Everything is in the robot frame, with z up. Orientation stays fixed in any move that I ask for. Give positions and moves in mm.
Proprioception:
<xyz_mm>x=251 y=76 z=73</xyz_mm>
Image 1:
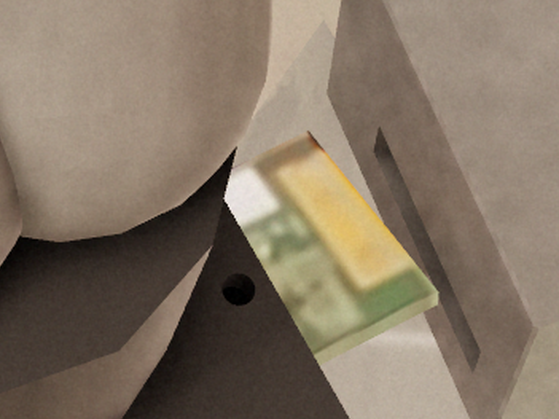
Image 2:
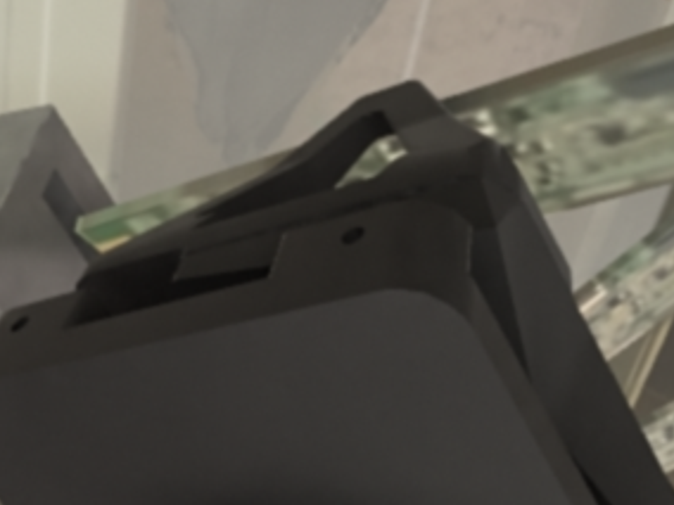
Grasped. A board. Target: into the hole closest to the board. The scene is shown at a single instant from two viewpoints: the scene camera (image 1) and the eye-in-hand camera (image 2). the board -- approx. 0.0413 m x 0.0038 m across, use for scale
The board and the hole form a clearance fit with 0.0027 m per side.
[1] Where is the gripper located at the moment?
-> x=251 y=76 z=73
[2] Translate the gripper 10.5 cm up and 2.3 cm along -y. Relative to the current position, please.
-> x=0 y=-23 z=105
